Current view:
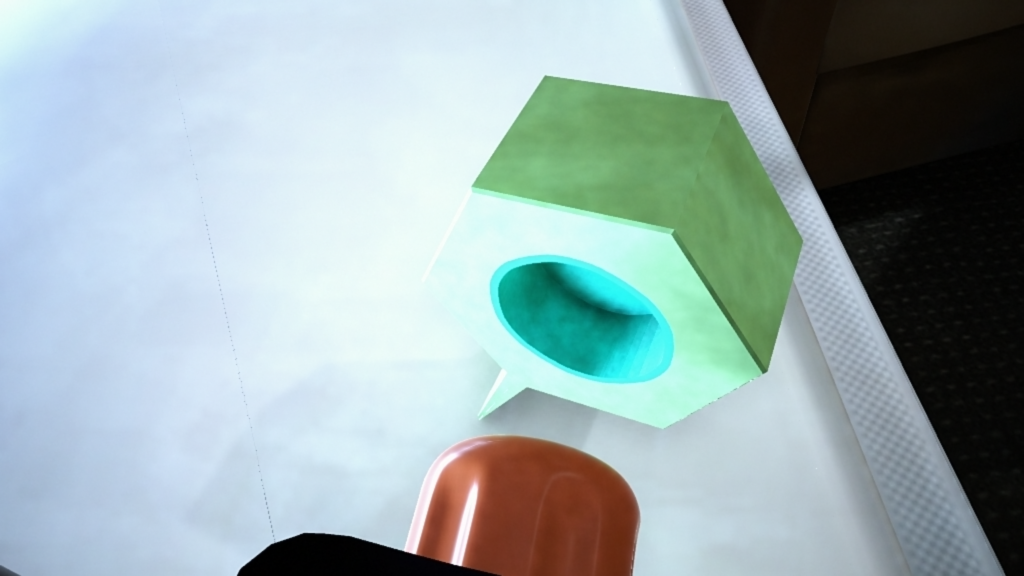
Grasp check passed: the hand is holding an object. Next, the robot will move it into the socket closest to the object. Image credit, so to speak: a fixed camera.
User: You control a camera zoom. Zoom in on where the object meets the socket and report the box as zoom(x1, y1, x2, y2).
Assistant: zoom(370, 36, 910, 576)
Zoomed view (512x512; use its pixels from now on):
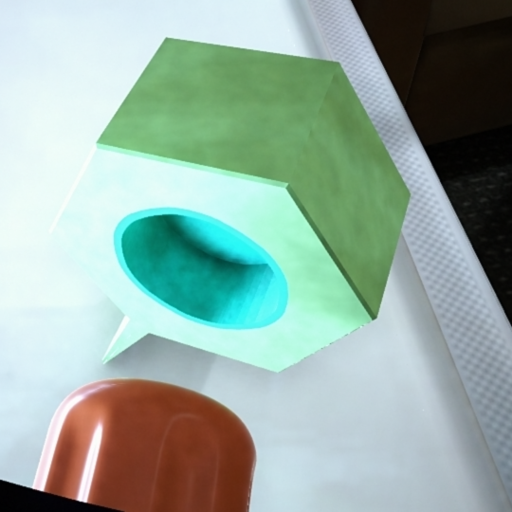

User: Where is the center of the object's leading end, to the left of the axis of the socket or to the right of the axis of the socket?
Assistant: right

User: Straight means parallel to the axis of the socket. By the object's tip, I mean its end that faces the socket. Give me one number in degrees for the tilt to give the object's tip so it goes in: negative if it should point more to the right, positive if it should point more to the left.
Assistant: -13°

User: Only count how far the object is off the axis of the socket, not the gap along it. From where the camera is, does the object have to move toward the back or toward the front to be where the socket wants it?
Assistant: back

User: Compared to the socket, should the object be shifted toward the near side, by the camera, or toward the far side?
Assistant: Toward the far side, 10.3 mm.
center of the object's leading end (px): (159, 411)
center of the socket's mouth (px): (197, 273)
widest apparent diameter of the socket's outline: 171 px
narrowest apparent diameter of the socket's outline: 93 px
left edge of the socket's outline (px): (121, 238)
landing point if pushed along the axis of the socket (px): (229, 252)
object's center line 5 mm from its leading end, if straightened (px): (145, 441)
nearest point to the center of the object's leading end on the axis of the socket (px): (127, 422)
